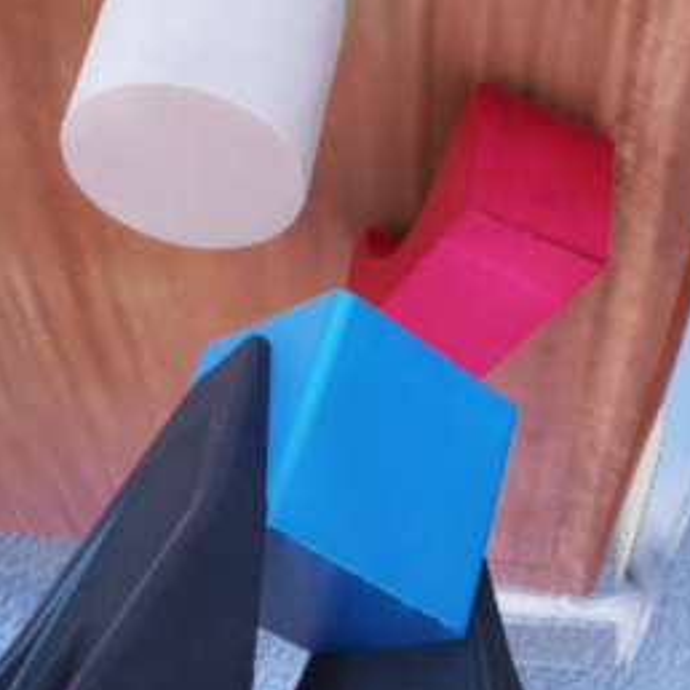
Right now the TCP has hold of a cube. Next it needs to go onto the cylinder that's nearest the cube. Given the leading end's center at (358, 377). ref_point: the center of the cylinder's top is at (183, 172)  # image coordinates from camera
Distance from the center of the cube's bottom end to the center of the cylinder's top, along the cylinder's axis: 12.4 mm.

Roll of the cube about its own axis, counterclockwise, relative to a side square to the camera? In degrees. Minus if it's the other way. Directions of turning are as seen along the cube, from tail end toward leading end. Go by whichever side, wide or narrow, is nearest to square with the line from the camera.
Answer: -32
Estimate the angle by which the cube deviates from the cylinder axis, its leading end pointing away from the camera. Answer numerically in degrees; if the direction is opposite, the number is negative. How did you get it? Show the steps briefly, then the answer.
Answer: If it were straight, the cube would be seen about 58° from end-on
It's seen about 62° from end-on
Its tail end leans 62 - 58 = 4° away from the camera, so its leading end points towards the camera
So: -4
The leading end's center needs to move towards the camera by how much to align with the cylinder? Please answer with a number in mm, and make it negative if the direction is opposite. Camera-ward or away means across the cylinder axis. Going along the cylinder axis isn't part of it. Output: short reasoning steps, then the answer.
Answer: Leading end at (358, 377), cylinder at (183, 172)
Gap along the axis ≈ 12.4 mm
Pushed straight on, it lands at (372, 295)
Its miss has a component of 76.5 px away from the camera
Scale that way ≈ 5.06 px/mm
Offset = 76.5 / 5.06 = 15.1 mm
So: 15.1
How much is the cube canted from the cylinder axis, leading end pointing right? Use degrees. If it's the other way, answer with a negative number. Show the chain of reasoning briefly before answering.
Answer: Leading end at (358, 377)
20 mm back along its center line: (313, 524)
If it were straight, that would be at (333, 524)
The difference has a component of 18.4 px left
At about 8.73 px/mm, that's 18.4 / 8.73 = 2.1 mm
Its tail end leans asin(2.1 / 20) = 6° that way, so its leading end points right
So: 6
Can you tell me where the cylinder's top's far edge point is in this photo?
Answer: (175, 246)
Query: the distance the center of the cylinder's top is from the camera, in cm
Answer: 16.0 cm
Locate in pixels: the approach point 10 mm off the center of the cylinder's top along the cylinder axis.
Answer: (164, 241)
